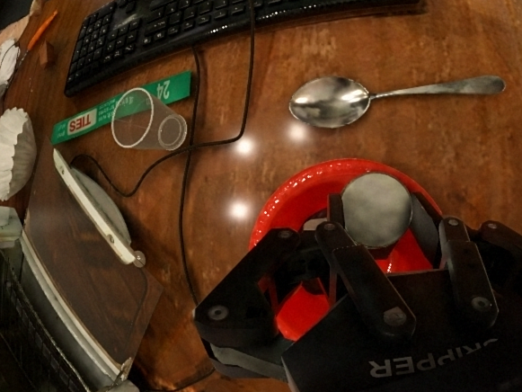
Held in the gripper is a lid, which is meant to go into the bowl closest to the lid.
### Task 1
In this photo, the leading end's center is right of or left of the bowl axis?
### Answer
right

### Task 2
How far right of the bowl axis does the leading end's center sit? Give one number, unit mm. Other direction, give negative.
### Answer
14

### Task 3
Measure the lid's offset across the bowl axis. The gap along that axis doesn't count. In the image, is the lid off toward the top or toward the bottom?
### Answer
Top

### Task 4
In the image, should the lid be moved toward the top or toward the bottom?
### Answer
Bottom

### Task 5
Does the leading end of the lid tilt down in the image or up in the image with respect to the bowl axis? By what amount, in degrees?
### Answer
down, 8°

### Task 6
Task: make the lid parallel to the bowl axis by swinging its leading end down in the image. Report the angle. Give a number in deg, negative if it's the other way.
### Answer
-8

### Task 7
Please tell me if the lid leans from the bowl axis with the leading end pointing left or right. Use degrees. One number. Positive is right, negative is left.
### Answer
-8

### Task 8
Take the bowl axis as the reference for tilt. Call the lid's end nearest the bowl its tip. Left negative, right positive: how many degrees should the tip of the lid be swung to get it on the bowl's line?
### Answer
8°
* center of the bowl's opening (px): [351, 269]
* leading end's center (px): [373, 210]
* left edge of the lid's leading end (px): [335, 210]
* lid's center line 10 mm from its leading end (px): [376, 209]
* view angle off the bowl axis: 14°

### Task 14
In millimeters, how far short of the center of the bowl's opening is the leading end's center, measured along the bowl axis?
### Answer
Hard to tell when looking along the axis: about 8 to 28 mm. A look from the side would help.
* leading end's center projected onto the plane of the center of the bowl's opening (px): [372, 209]
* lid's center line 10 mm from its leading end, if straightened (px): [374, 211]
